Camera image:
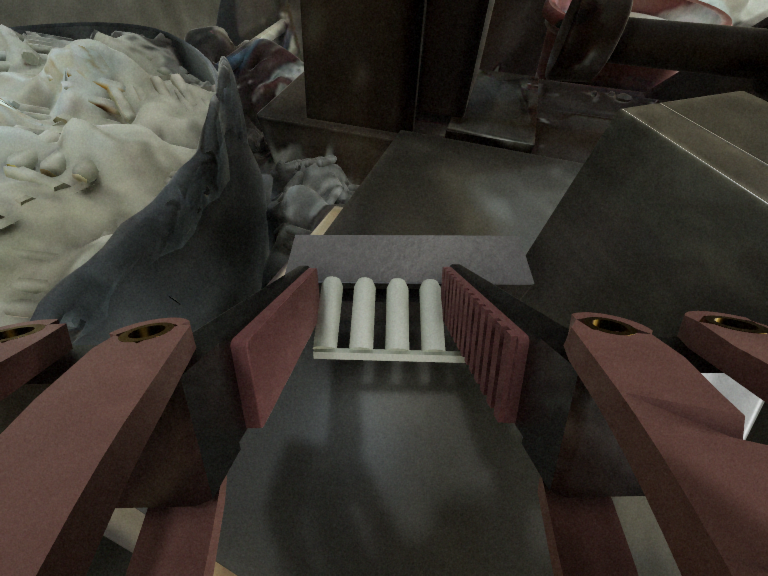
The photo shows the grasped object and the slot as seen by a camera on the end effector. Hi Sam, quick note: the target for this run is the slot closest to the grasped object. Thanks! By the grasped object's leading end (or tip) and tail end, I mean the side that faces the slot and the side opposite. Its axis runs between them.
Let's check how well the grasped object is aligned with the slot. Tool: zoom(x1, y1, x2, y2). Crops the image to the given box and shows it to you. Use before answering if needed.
zoom(290, 190, 580, 480)
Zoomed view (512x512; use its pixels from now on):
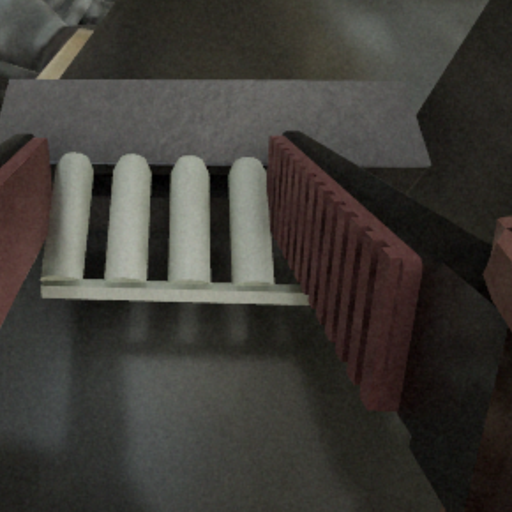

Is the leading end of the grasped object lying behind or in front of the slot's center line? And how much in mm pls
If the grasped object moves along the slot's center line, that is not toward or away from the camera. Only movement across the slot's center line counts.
In front, 14.2 mm

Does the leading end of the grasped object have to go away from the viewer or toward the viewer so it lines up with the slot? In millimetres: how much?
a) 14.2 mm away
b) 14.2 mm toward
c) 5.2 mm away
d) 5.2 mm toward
a

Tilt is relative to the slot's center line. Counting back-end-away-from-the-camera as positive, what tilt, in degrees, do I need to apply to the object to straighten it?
-6 degrees
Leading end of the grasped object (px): [161, 160]
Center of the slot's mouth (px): [159, 186]
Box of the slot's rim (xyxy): [61, 173, 258, 198]
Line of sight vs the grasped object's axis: 63°
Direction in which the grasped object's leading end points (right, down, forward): [0.03, -0.90, 0.43]
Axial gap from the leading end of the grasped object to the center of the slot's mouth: 1.6 mm
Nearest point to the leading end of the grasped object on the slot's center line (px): [159, 191]
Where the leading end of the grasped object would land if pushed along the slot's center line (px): [161, 155]
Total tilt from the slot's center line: 6°
